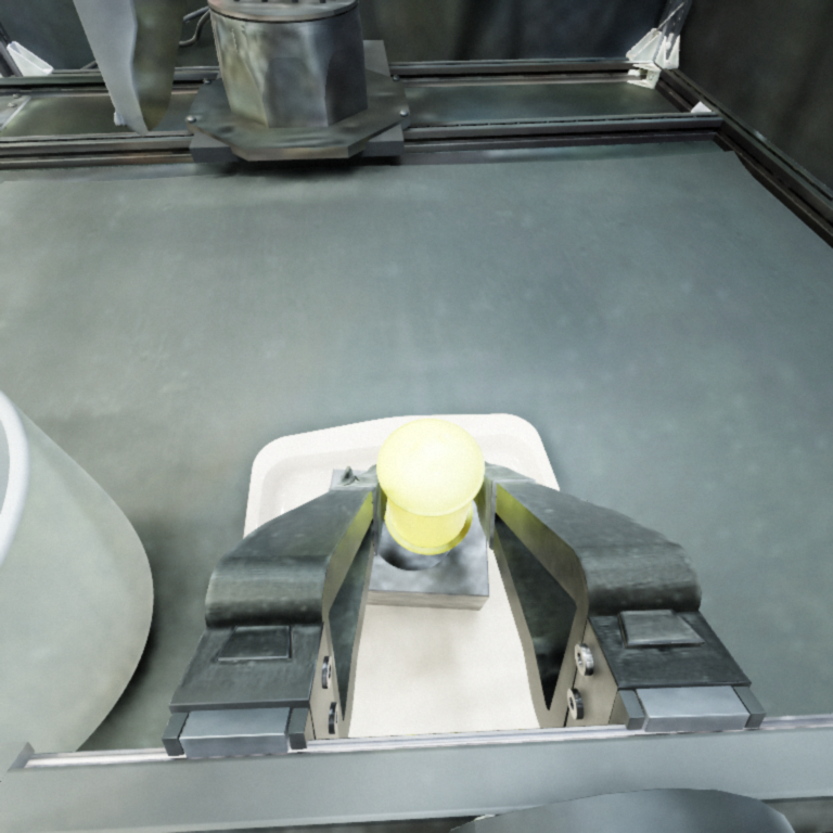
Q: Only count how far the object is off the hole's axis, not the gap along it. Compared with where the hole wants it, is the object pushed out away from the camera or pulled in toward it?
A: Pushed out
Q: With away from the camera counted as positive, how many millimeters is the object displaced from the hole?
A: 2 mm
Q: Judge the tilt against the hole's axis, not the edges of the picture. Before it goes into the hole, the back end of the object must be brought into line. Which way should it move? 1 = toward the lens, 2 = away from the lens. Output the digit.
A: 2
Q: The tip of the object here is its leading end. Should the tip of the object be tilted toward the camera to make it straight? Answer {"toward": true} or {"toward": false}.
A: {"toward": true}
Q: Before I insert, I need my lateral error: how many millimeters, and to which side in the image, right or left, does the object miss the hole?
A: 6 mm, right
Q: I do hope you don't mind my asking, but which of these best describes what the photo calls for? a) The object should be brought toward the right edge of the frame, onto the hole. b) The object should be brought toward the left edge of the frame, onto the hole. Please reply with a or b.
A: b
